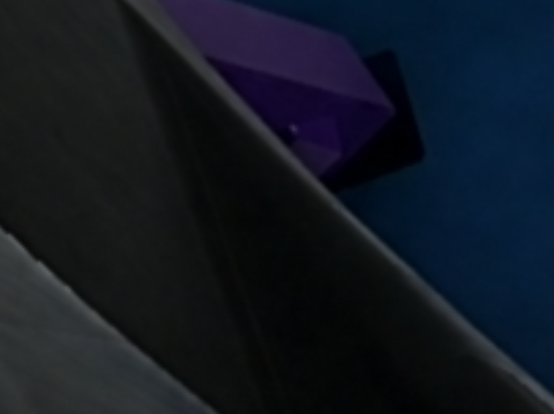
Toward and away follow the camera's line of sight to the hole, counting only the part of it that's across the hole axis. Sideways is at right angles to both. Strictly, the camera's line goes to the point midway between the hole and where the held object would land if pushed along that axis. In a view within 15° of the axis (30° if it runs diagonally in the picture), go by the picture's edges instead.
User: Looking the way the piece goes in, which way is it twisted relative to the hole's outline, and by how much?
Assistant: Counterclockwise, 14°
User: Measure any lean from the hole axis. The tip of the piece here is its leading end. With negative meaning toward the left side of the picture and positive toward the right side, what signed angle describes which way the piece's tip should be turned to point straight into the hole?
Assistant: -23°
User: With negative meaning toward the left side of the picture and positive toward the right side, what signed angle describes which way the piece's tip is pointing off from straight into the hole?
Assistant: +23°
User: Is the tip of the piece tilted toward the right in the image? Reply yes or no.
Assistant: yes
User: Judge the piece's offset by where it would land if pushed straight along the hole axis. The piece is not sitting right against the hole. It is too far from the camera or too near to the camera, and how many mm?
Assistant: Too near to the camera, by 2.7 mm.
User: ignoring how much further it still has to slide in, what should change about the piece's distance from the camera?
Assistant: make it farther
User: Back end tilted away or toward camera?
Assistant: toward
